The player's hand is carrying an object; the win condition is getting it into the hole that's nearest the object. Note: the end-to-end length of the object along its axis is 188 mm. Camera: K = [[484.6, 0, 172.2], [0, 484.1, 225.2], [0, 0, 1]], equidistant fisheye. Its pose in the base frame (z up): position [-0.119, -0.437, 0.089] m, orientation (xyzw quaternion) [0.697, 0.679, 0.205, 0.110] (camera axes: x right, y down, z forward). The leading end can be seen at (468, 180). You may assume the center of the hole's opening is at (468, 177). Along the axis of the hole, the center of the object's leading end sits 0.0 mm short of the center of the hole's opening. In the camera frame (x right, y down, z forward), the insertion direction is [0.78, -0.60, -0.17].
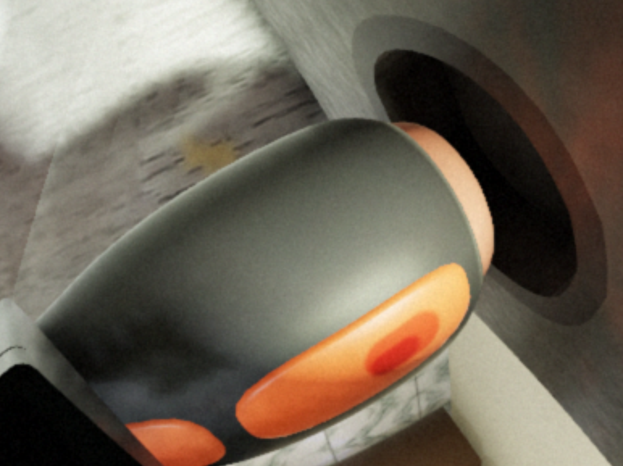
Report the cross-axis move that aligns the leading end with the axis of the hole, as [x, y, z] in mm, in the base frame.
[-0.5, -0.4, 0.3]
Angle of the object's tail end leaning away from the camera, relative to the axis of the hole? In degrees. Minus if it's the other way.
1
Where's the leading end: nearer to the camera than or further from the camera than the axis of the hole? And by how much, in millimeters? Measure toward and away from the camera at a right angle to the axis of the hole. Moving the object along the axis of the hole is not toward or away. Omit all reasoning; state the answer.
0.7 mm further
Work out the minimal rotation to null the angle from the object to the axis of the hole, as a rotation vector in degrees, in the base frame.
[-4, -3, 4]
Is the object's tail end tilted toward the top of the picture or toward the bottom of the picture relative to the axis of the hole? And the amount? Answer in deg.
6° up
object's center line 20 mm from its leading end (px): (326, 269)
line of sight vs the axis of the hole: 69°
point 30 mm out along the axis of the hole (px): (263, 334)
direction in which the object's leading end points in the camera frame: [0.83, -0.51, -0.21]
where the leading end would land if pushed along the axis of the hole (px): (468, 180)
